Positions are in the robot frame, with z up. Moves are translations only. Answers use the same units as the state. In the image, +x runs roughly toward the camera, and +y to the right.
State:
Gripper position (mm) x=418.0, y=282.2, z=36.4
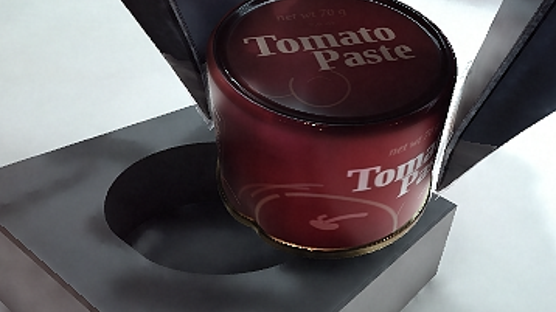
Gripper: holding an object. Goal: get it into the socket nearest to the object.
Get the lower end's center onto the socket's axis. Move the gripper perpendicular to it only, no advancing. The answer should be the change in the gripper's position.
x=3.1, y=-24.6, z=0.0
